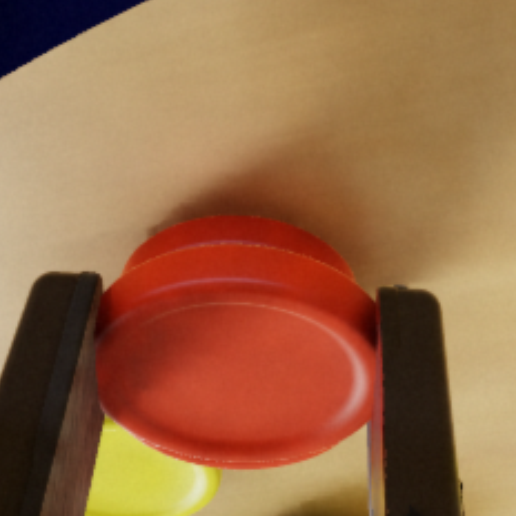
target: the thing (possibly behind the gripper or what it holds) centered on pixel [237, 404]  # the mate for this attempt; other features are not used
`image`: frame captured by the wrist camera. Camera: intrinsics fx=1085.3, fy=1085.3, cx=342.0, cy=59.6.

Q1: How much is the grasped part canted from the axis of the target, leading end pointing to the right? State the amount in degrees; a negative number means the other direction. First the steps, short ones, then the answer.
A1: Leading end at (240, 337)
10 mm back along its center line: (233, 421)
If it were straight, that would be at (233, 421)
The difference has a component of 0.4 px to the left
At about 10.08 px/mm, that's 0.4 / 10.08 = 0.0 mm
Its rear end leans asin(0.0 / 10) = 0° that way
=> 0

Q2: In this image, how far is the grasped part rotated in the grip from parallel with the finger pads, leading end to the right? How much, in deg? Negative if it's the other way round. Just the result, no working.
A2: 0

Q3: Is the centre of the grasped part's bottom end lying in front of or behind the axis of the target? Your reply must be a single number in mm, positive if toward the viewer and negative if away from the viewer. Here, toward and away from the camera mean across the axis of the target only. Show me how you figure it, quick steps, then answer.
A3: Leading end at (240, 337), target at (237, 404)
Gap along the axis ≈ 4.3 mm
Pushed straight on, it lands at (243, 304)
Its miss has a component of 99.8 px toward the viewer
Scale that way ≈ 5.13 px/mm
Offset = 99.8 / 5.13 = 19.5 mm
=> 19.5
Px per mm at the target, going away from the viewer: 4.7
